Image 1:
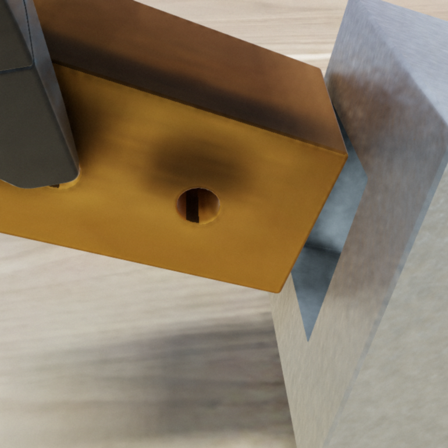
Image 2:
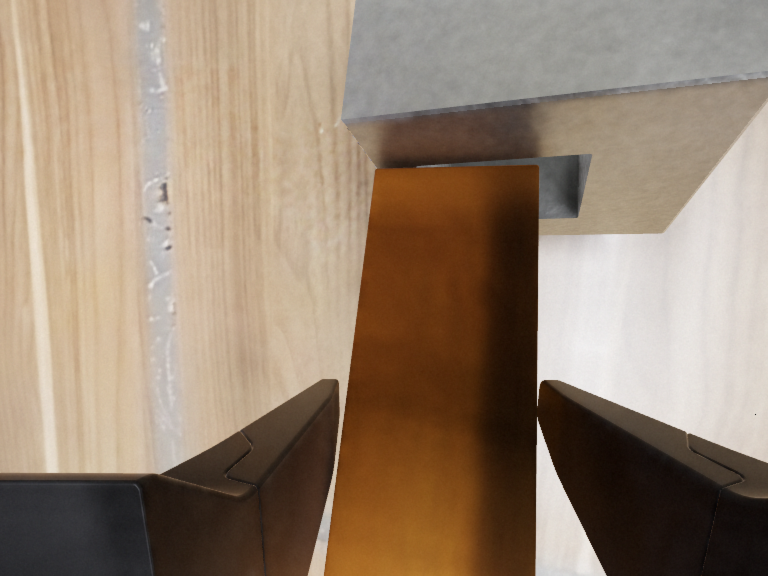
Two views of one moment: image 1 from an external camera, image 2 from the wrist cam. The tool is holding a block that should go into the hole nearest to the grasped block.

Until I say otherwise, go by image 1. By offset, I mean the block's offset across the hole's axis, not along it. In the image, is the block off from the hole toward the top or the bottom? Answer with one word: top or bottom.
top

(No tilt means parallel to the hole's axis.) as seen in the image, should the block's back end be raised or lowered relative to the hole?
it should be lowered.

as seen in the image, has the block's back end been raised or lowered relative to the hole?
it's been raised.

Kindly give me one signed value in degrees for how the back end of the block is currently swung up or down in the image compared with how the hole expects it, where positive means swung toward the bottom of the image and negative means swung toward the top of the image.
-4°

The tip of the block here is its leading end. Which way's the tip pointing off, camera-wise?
Away from the camera.

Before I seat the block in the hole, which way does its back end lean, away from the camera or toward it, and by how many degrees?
Toward the camera, by 3 degrees.

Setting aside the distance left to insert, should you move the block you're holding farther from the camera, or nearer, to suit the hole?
Nearer

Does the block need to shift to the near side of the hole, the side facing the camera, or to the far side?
near

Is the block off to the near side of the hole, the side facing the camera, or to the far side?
far
